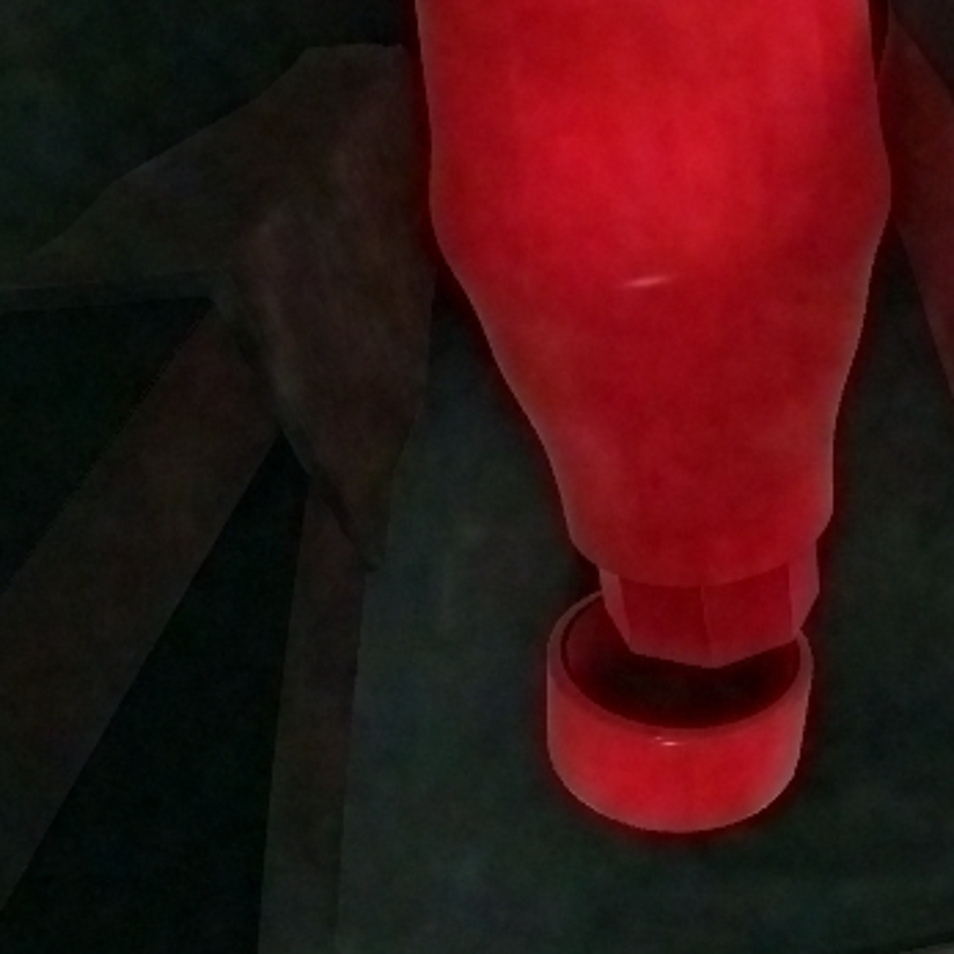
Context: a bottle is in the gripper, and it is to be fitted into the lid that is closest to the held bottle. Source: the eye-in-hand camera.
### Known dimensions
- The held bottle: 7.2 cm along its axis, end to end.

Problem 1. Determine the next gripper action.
Swing the bottle's tail end 9° to the right, pivoting on its leading end. Move the bottle 0.21 cm to the left. Then push it straight in.
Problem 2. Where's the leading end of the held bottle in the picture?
(712, 601)
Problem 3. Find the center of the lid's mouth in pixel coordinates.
(680, 649)
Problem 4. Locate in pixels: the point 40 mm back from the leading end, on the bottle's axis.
(652, 95)
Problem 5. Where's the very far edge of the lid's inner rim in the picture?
(686, 584)
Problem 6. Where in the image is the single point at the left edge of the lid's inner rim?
(566, 638)
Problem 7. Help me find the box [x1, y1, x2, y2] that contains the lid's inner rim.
[567, 584, 793, 723]
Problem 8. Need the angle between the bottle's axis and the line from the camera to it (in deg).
51°
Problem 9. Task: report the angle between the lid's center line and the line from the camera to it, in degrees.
49°
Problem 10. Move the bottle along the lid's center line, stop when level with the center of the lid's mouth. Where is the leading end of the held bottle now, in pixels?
(707, 651)
